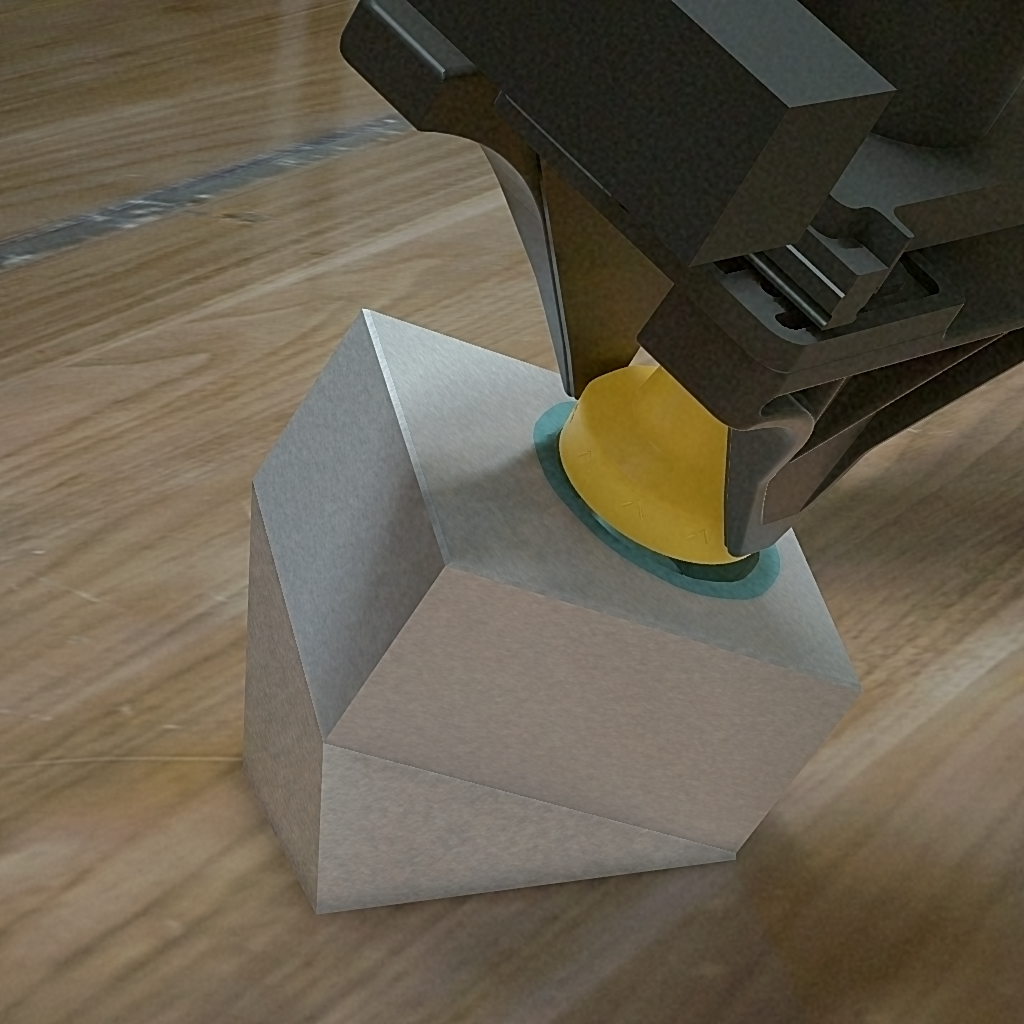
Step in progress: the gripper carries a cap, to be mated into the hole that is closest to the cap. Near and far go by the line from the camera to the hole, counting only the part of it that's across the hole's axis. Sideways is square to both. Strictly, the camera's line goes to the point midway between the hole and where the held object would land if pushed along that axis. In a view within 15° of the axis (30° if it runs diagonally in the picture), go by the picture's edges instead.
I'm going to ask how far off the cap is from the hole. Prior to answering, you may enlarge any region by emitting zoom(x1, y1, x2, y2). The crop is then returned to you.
zoom(500, 220, 940, 660)
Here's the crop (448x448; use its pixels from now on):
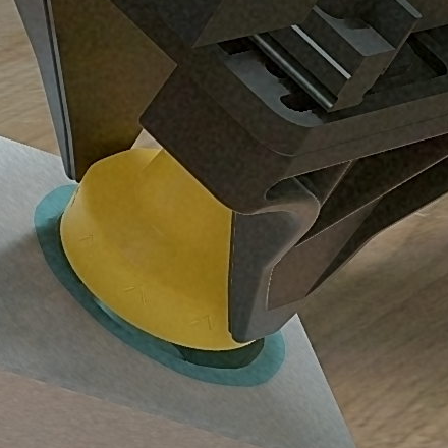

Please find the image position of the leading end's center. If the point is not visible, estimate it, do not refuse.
(166, 267)

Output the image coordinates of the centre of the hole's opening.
(160, 283)

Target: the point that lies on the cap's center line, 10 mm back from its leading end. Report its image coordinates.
(191, 226)

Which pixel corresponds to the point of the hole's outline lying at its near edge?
(127, 330)

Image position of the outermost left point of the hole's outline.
(61, 212)

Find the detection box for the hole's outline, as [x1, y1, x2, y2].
[56, 201, 263, 368]

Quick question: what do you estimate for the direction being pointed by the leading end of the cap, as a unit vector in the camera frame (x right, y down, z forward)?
[-0.40, 0.71, 0.58]

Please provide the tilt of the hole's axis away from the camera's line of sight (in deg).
63.1

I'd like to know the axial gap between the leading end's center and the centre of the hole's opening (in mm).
3.2

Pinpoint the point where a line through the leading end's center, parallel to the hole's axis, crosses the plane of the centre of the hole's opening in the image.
(156, 281)

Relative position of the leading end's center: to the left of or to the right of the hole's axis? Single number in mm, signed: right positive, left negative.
-0.8

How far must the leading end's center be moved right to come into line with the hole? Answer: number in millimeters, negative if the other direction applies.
0.8

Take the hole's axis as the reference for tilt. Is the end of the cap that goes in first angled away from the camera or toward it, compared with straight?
away

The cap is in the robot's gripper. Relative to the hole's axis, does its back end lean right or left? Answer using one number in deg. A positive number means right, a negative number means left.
-4.0

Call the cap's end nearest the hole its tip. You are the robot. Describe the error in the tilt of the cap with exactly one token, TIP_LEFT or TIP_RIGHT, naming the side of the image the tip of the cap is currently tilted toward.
TIP_RIGHT

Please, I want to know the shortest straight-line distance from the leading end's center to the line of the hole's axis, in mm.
0.8
